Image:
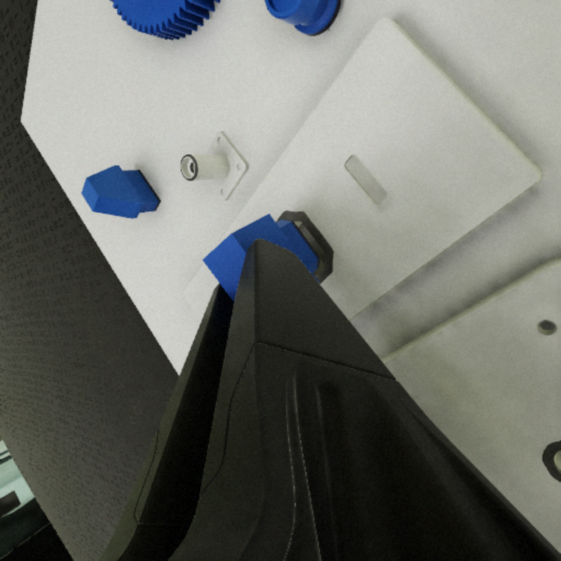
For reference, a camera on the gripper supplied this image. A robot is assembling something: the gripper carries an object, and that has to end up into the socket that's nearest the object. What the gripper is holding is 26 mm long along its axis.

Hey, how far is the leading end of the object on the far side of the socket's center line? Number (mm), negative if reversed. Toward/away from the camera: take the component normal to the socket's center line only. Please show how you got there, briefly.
Leading end at (296, 246), socket at (302, 247)
Gap along the axis ≈ 7.5 mm
Pushed straight in, it lands at (311, 241)
Its miss has a component of 9.5 px nearer to the camera
Scale that way ≈ 2.77 px/mm
Offset = 9.5 / 2.77 = 3.4 mm
Answer: -3.4

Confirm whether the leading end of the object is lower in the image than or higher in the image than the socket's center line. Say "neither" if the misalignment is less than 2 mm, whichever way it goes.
neither

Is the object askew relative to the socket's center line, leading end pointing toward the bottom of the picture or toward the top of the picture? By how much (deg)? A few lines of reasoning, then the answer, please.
Leading end at (296, 246)
10 mm back along its center line: (279, 259)
If it were straight, that would be at (274, 253)
The difference has a component of 7.0 px toward the bottom of the picture
At about 3.87 px/mm, that's 7.0 / 3.87 = 1.8 mm
Its back end leans asin(1.8 / 10) = 10° that way, so its leading end points toward the top of the picture
Answer: up, 10°
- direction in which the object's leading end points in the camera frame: [0.48, -0.40, 0.78]
